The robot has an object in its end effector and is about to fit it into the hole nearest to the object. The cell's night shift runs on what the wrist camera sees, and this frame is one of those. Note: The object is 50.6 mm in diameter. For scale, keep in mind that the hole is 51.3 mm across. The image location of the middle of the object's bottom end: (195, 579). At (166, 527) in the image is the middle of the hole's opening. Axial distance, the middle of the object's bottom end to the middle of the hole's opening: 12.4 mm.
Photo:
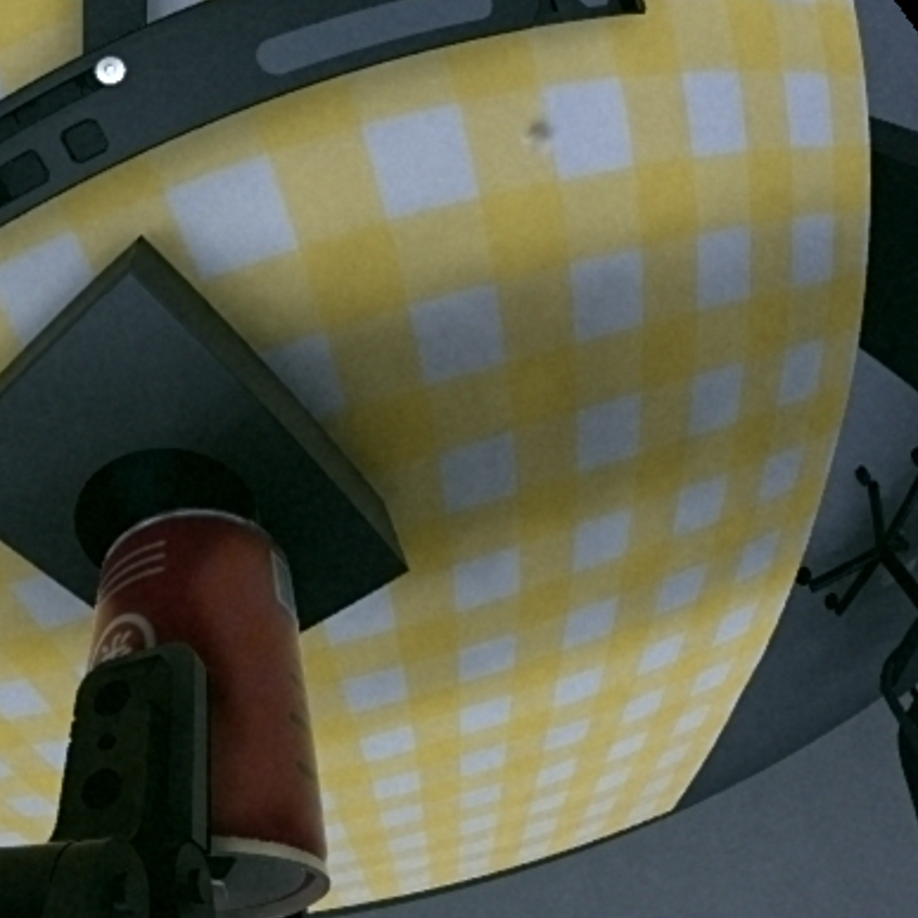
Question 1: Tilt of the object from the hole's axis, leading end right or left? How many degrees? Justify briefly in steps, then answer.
Leading end at (195, 579)
20 mm back along its center line: (195, 636)
If it were straight, that would be at (195, 635)
The difference has a component of 0.5 px right
At about 4.07 px/mm, that's 0.5 / 4.07 = 0.1 mm
Its rear end leans asin(0.1 / 20) = 0° that way
Answer: 0°
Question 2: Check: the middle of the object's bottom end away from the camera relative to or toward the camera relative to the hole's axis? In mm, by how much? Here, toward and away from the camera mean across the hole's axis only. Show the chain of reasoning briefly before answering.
Leading end at (195, 579), hole at (166, 527)
Gap along the axis ≈ 12.4 mm
Pushed straight in, it lands at (195, 549)
Its miss has a component of 21.2 px away from the camera
Scale that way ≈ 2.74 px/mm
Offset = 21.2 / 2.74 = 7.7 mm
Answer: Away, 7.7 mm
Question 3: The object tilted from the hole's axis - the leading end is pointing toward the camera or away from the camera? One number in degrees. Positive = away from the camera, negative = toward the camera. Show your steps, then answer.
Leading end at (195, 579)
20 mm back along its center line: (195, 636)
If it were straight, that would be at (195, 635)
The difference has a component of 0.4 px away from the camera
At about 2.67 px/mm, that's 0.4 / 2.67 = 0.1 mm
Its rear end leans asin(0.1 / 20) = 0° that way
Answer: 0
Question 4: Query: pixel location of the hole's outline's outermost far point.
(165, 593)
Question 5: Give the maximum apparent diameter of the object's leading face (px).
186 px
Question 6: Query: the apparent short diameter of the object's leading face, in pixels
134 px
